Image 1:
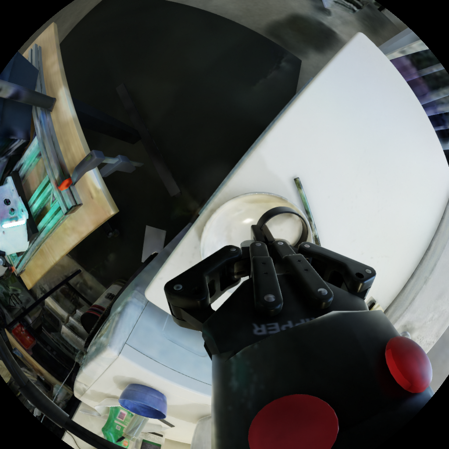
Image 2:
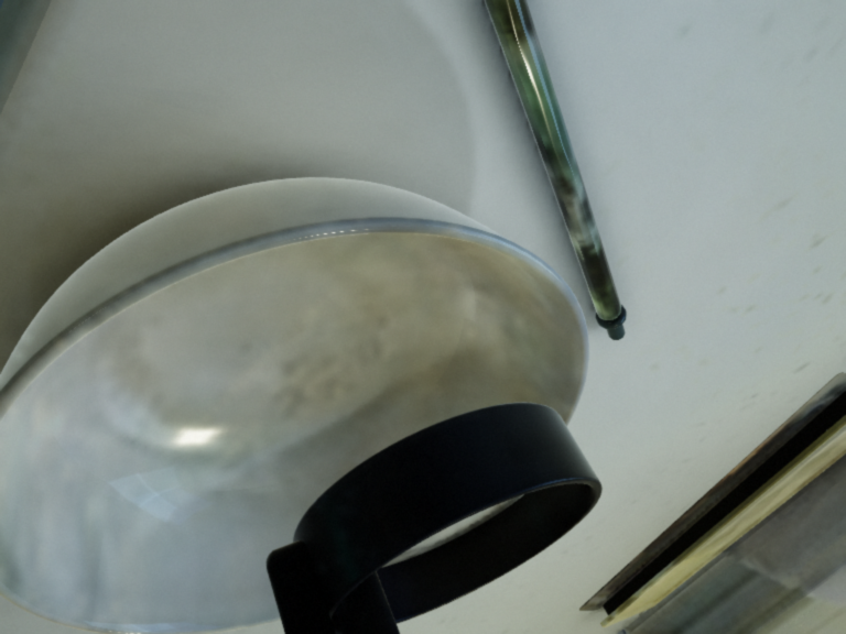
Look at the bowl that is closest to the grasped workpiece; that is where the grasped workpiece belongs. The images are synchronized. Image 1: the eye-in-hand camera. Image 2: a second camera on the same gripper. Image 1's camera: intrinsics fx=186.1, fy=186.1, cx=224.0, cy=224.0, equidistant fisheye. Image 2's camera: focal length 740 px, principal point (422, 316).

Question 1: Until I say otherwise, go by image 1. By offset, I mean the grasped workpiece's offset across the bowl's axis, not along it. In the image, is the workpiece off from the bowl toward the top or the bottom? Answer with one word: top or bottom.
top
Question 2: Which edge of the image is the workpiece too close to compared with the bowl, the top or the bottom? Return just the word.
top
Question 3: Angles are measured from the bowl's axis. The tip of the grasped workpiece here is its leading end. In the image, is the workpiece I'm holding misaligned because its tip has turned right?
No
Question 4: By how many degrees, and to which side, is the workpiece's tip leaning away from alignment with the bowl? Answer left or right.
2 degrees, left
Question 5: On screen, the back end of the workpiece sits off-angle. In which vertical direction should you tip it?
Up
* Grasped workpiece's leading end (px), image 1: (279, 230)
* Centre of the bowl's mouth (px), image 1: (258, 251)
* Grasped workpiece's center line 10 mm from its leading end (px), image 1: (282, 235)
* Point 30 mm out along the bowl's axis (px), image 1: (263, 262)
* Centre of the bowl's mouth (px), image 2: (314, 471)
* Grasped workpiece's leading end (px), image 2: (431, 485)
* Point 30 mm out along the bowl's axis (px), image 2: (359, 588)
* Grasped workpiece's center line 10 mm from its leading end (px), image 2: (457, 537)
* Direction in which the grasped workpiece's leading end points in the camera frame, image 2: [-0.42, -0.76, 0.50]
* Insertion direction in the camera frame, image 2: [-0.39, -0.65, 0.65]
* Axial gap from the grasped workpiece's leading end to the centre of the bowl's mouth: 33.5 mm
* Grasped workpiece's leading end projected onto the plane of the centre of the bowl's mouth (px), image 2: (364, 351)
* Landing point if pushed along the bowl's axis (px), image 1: (271, 222)
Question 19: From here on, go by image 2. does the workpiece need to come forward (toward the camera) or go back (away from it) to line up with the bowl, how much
back, 32.1 mm
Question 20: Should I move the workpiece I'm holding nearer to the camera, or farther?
I should move it farther.
